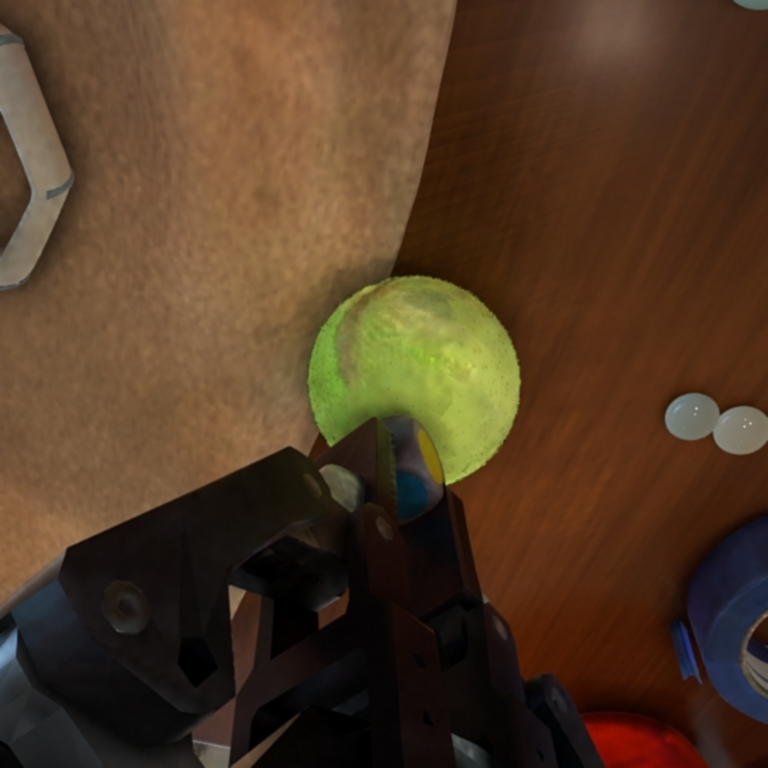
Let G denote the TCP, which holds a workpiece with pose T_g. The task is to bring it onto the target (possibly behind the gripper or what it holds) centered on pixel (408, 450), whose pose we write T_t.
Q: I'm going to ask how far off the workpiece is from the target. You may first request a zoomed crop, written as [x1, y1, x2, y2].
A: [310, 340, 480, 510]
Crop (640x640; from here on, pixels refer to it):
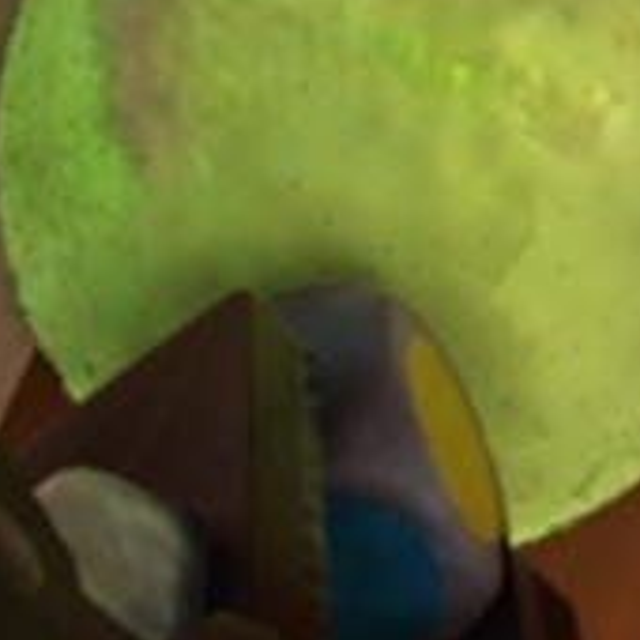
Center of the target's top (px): (369, 414)
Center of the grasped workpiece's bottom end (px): (329, 396)
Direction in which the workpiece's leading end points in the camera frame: [0.05, -0.54, 0.84]
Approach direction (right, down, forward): [0.06, -0.56, 0.83]
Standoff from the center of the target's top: 0.11 cm
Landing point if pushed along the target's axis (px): (329, 386)
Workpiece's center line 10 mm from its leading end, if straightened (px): (322, 489)
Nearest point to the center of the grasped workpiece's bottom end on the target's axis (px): (369, 423)
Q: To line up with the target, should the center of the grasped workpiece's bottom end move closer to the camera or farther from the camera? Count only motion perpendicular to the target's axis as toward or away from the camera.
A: Farther
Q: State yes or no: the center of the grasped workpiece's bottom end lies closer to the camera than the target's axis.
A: Yes
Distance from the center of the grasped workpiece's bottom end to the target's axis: 0.37 cm
